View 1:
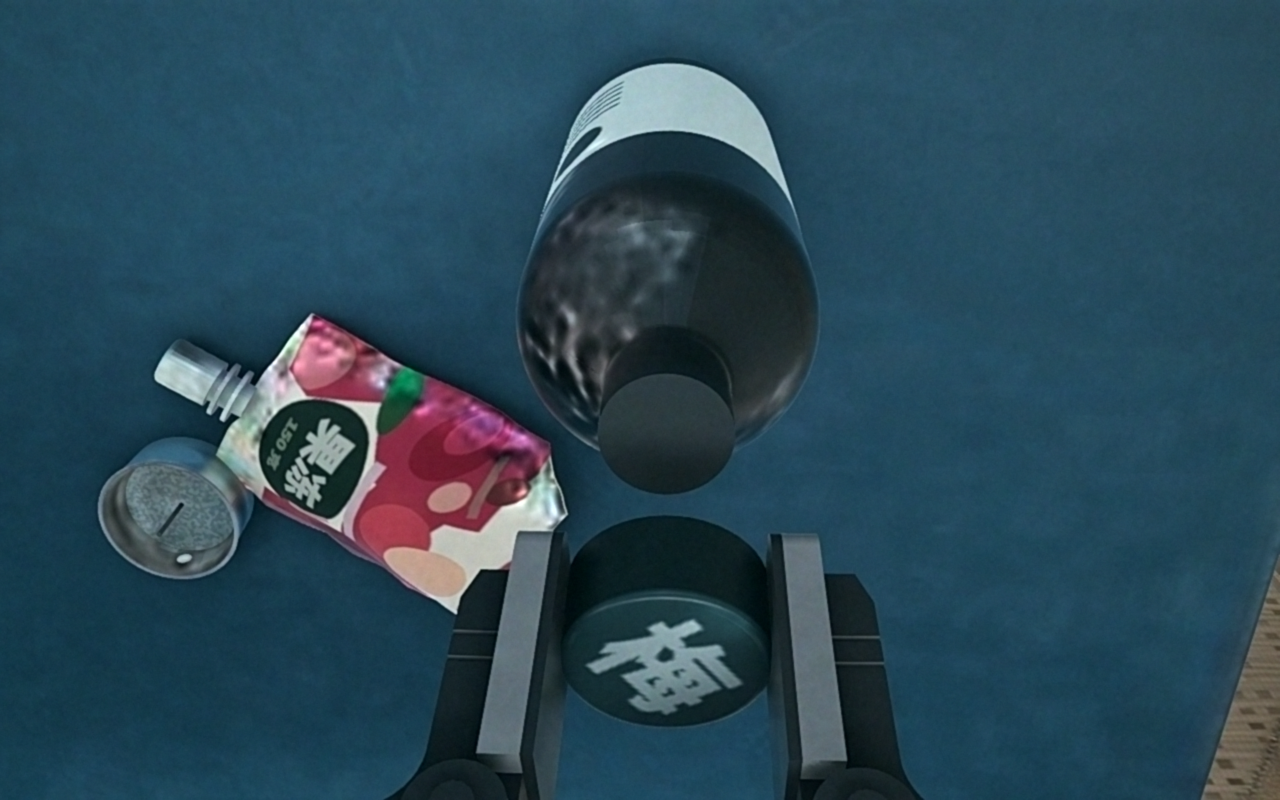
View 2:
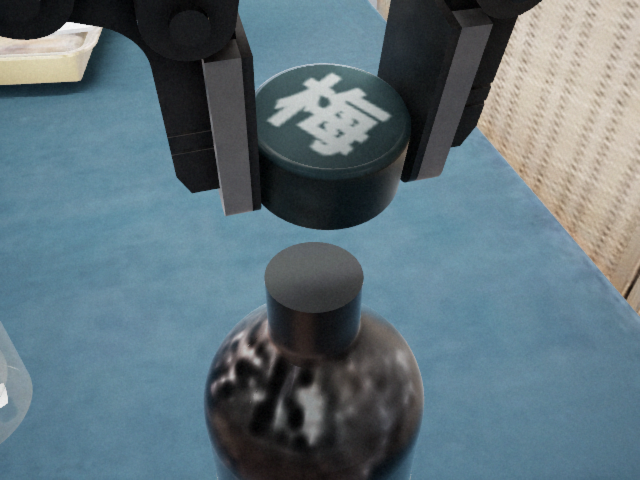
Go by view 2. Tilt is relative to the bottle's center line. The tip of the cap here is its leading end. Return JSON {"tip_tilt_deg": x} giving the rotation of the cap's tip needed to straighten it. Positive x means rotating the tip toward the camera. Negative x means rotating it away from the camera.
{"tip_tilt_deg": 11.5}
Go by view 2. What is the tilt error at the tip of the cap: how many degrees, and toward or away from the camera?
11.5° away from the camera
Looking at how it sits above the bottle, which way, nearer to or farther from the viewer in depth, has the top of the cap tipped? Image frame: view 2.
Toward the viewer
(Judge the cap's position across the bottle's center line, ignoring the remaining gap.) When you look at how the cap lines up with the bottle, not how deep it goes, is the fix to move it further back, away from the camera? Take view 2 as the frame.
Yes
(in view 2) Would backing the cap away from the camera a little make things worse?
No
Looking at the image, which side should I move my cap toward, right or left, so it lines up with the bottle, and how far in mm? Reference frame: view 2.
Left, 2.1 mm
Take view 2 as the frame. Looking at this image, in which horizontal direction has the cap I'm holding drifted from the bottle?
To the right.
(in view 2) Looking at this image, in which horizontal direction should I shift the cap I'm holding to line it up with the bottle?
To the left.
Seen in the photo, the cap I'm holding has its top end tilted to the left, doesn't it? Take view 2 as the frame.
No
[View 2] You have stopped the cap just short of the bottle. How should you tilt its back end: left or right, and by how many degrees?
Left, 2.6°
